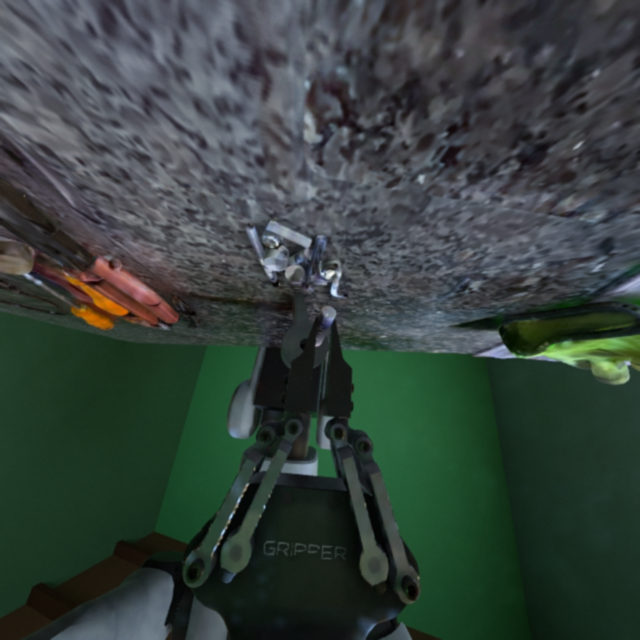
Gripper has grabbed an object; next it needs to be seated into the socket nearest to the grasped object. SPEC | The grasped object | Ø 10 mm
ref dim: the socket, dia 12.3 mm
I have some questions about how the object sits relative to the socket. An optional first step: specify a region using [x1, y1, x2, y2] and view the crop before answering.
[270, 280, 370, 380]
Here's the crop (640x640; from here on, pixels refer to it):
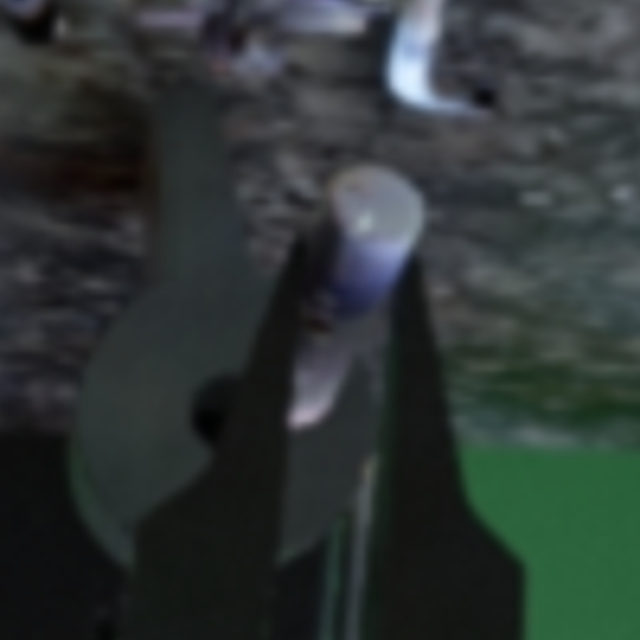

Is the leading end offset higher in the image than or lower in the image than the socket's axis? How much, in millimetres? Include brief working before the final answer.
Leading end at x=289, y=390, socket at x=229, y=412
Gap along the axis ≈ 41.1 mm
Pushed straight in, it lands at x=243, y=450
Its miss has a component of 37.5 px toward the bottom of the picture
Scale that way ≈ 6.43 px/mm
Offset = 37.5 / 6.43 = 5.8 mm
Answer: 5.8 mm lower

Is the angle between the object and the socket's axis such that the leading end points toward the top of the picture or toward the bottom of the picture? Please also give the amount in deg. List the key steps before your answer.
Leading end at x=289, y=390
30 mm back along its center line: x=342, y=276
If it were straight, that would be at x=339, y=326
The difference has a component of 52.1 px toward the top of the picture
At about 9.08 px/mm, that's 52.1 / 9.08 = 5.7 mm
Its tail end leans asin(5.7 / 30) = 11° that way, so its leading end points toward the bottom of the picture
Answer: 11 deg down

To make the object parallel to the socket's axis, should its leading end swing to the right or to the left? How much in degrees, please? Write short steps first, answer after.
Leading end at x=289, y=390
30 mm back along its center line: x=342, y=276
If it were straight, that would be at x=339, y=326
The difference has a component of 3.9 px to the right
At about 9.29 px/mm, that's 3.9 / 9.29 = 0.4 mm
Its tail end leans asin(0.4 / 30) = 1° that way, so its leading end points to the left
Answer: 1 deg right
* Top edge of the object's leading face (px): x=288, y=354
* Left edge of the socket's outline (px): x=190, y=410
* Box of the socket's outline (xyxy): [190, 373, 269, 451]
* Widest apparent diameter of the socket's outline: 80 px
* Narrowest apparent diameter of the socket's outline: 76 px
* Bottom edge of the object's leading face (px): x=291, y=427
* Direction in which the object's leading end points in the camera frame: [-0.20, 0.49, 0.85]
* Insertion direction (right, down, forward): [-0.19, 0.31, 0.93]
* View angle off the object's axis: 26 deg
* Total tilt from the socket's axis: 11 deg
